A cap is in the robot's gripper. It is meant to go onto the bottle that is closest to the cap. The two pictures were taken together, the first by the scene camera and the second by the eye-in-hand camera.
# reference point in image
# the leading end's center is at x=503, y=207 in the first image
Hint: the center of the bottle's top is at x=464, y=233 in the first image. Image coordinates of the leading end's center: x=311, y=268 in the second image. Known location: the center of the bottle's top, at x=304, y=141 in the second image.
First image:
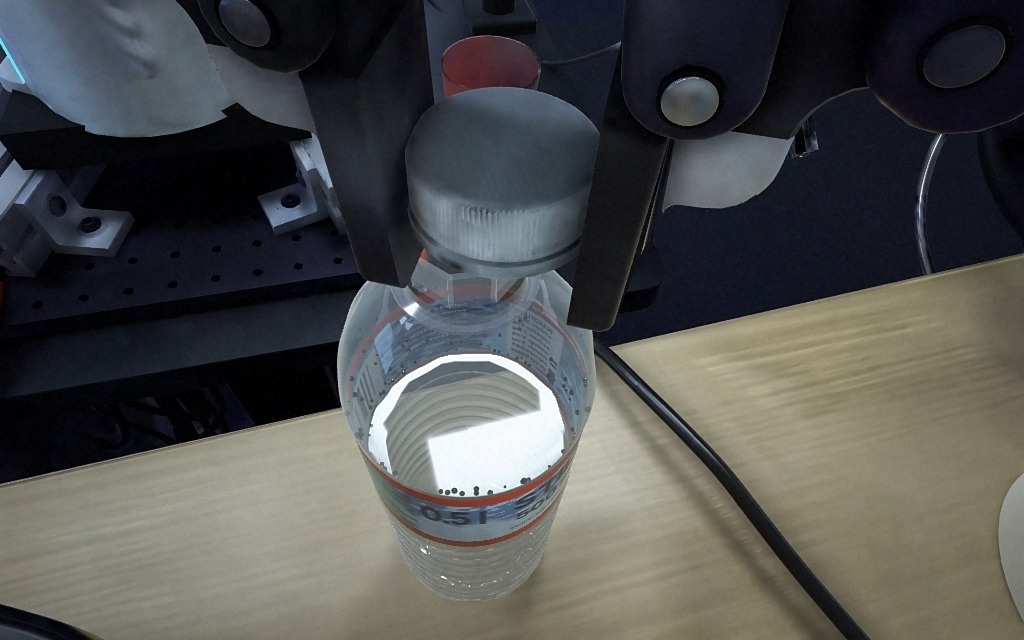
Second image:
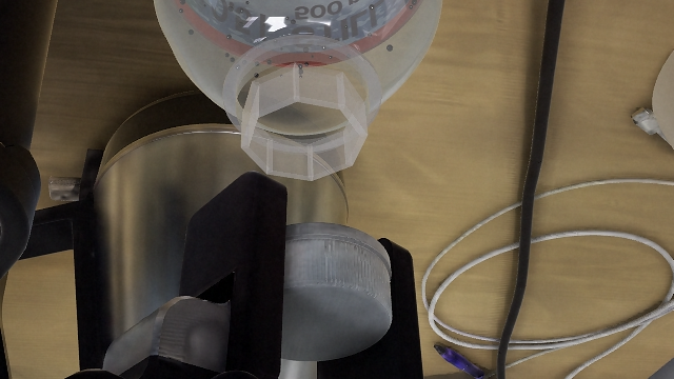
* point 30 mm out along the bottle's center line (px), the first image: x=460, y=92
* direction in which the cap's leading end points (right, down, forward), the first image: [-0.03, 0.59, 0.80]
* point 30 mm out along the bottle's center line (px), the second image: x=309, y=281
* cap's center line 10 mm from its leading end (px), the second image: x=313, y=316
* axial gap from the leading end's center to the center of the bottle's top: 19 mm
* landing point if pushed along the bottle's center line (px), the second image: x=308, y=188
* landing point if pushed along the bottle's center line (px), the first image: x=500, y=285
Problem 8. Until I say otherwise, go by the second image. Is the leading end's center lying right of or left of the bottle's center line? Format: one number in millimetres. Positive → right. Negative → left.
1
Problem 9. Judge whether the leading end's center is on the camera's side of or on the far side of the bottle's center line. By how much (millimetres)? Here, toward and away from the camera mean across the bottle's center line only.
14 mm to the far side
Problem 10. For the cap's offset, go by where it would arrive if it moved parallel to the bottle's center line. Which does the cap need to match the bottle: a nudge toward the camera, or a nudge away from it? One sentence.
It needs a nudge toward the camera.
